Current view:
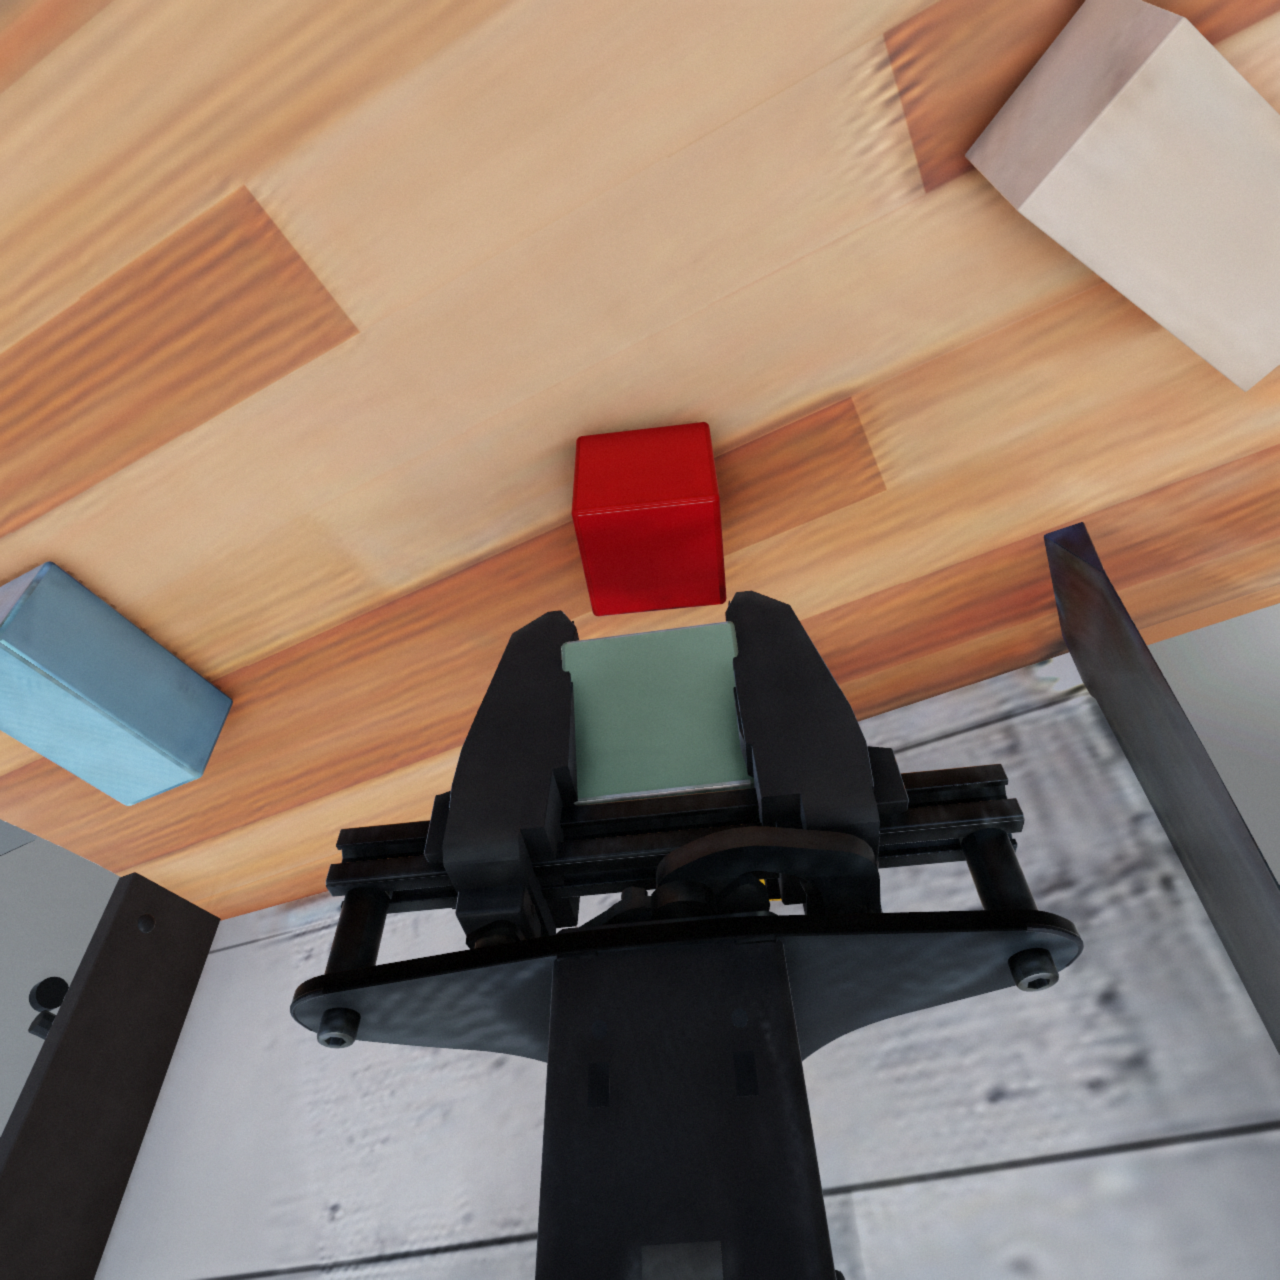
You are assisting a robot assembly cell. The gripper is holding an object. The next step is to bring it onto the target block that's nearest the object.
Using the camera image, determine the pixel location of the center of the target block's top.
(652, 562)
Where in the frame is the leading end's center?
(656, 667)
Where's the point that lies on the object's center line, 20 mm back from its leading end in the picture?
(666, 772)
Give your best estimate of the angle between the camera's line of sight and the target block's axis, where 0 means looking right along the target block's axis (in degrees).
39°
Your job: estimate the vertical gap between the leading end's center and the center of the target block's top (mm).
33 mm
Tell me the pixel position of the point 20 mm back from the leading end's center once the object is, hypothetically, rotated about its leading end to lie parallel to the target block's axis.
(660, 755)
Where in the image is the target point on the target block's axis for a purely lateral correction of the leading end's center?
(658, 675)
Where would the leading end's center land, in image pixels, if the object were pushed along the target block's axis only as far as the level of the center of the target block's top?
(651, 554)
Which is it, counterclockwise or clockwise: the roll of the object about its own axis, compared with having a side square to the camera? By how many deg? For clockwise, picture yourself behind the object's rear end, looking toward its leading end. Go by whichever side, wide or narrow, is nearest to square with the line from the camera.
counterclockwise, 4°
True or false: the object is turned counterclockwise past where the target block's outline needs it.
True
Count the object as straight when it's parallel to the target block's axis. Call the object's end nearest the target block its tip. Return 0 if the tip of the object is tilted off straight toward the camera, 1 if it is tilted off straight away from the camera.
0
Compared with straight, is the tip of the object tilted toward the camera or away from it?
The tip is tilted 18° toward the camera.
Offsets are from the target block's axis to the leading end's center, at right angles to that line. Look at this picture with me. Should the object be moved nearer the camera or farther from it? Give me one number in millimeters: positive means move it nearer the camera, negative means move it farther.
-2 mm
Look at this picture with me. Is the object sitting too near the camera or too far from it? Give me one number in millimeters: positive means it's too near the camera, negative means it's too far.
+2 mm
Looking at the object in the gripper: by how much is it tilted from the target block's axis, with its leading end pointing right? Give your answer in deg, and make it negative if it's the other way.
-2
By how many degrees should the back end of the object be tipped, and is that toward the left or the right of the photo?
2°, toward the left.
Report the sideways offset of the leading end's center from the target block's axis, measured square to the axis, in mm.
2 mm
